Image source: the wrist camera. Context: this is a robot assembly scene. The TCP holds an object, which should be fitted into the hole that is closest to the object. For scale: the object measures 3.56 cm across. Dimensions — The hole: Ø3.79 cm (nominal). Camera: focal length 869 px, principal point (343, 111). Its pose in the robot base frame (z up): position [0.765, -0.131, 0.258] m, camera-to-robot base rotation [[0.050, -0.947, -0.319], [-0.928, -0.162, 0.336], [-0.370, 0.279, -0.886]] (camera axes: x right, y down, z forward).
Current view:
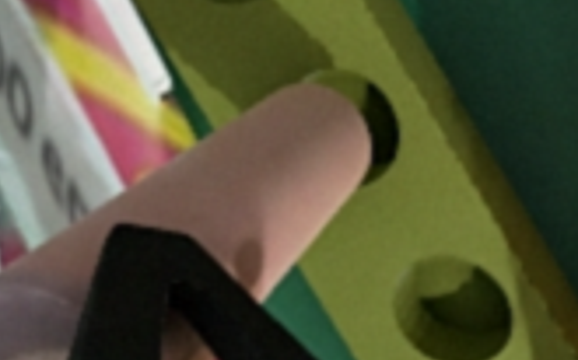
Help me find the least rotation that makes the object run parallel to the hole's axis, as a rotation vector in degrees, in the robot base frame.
[-5, -2, 0]

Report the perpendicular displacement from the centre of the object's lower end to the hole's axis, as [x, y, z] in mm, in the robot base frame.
[-1.4, -1.5, 0.0]

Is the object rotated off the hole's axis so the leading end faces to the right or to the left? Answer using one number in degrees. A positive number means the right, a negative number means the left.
-5

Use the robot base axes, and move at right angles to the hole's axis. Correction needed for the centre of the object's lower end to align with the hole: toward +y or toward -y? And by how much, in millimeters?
1 mm -y

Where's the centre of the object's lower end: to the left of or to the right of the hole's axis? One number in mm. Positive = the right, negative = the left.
-1

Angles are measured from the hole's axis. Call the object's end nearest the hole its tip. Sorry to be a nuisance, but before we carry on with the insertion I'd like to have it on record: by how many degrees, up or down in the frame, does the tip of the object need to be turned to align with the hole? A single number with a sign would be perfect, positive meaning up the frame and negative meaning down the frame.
+2°

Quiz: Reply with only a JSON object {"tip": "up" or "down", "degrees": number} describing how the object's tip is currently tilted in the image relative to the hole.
{"tip": "down", "degrees": 2}

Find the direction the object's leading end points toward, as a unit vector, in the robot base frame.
[-0.04, 0.08, -1.00]
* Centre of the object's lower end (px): (311, 142)
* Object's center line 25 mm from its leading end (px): (280, 170)
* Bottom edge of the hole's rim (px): (339, 187)
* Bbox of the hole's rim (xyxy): [283, 69, 398, 188]
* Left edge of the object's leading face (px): (253, 136)
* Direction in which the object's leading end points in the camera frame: [0.29, -0.26, 0.92]
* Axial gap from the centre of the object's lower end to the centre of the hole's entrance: 18 mm
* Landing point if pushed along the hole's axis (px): (335, 124)
